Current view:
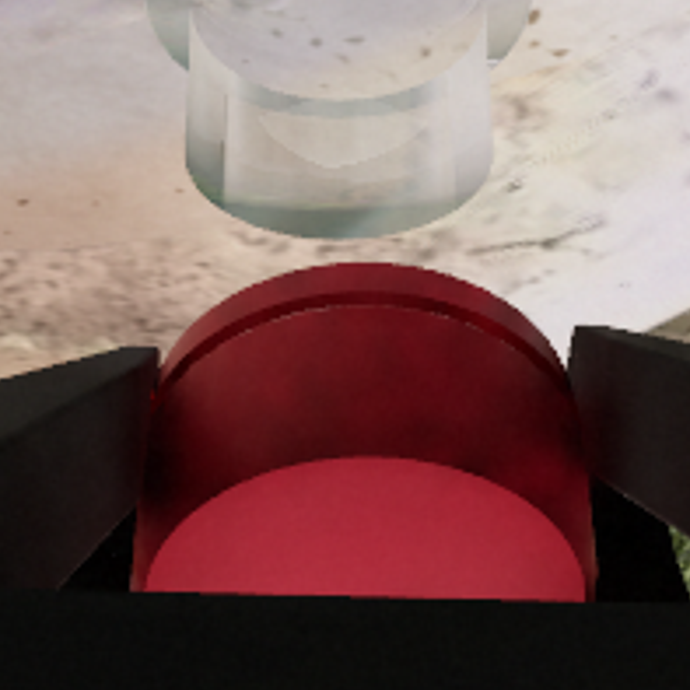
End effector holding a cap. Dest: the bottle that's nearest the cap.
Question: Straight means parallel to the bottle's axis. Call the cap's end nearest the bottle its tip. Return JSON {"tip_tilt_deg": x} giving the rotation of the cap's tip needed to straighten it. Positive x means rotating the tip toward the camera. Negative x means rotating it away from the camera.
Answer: {"tip_tilt_deg": 20.4}
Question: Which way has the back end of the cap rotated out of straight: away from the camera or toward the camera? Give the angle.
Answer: Toward the camera, 20.4°
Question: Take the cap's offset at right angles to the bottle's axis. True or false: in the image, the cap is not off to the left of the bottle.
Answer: True
